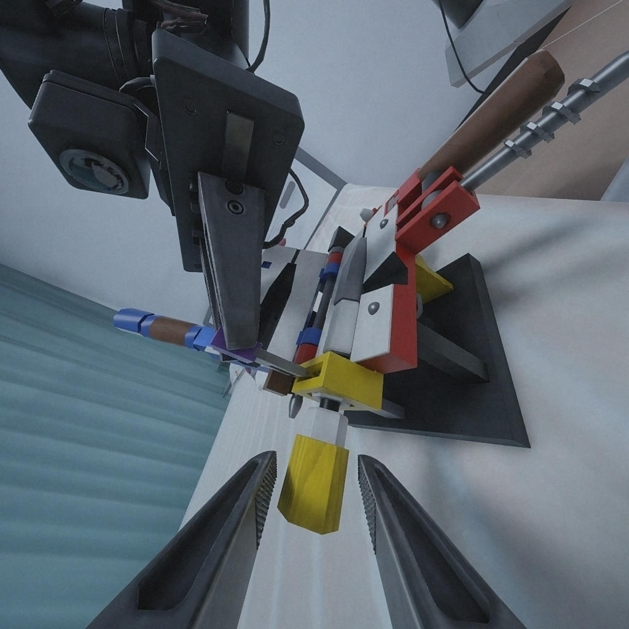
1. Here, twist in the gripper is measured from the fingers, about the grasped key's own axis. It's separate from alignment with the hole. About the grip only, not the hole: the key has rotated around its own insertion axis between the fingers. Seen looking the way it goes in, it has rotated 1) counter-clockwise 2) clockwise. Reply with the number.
2
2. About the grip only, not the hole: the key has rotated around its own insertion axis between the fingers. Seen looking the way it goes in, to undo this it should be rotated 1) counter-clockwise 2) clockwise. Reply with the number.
1
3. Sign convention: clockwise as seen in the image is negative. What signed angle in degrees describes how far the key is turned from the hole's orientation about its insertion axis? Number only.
-10
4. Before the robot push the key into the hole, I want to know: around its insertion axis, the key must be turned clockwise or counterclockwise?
Counterclockwise
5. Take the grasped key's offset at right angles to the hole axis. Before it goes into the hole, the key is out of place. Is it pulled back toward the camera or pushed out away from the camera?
Pushed out
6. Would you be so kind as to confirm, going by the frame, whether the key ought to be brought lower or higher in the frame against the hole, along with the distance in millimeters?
Higher, 2.1 mm
